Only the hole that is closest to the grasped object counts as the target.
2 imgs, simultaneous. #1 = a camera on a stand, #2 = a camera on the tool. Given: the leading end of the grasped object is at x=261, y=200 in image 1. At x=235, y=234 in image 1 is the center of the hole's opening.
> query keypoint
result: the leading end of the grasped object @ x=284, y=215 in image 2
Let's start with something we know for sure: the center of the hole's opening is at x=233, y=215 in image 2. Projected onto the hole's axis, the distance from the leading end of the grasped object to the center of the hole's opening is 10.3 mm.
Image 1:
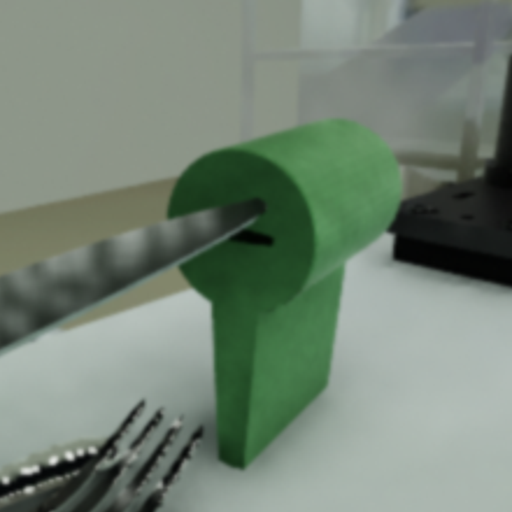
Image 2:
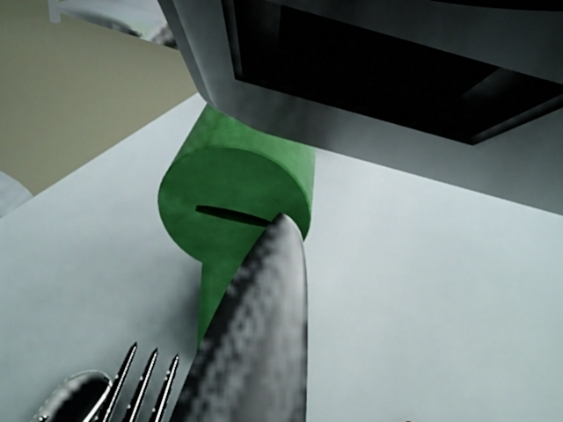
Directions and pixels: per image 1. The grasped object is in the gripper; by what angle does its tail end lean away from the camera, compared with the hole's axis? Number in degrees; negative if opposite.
2
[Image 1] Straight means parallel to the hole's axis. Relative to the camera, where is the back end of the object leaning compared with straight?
Away from the camera
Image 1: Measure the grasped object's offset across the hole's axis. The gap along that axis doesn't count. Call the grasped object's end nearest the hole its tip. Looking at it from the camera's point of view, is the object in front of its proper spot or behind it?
front
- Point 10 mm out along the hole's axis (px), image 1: x=210, y=246
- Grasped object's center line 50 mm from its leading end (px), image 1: x=76, y=279
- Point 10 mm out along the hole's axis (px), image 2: x=225, y=242
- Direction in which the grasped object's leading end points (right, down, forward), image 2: [0.12, -0.58, 0.81]
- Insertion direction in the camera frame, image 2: [0.10, -0.57, 0.81]
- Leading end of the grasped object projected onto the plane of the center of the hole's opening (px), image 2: x=289, y=187
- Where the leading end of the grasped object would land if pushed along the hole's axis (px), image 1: x=285, y=189
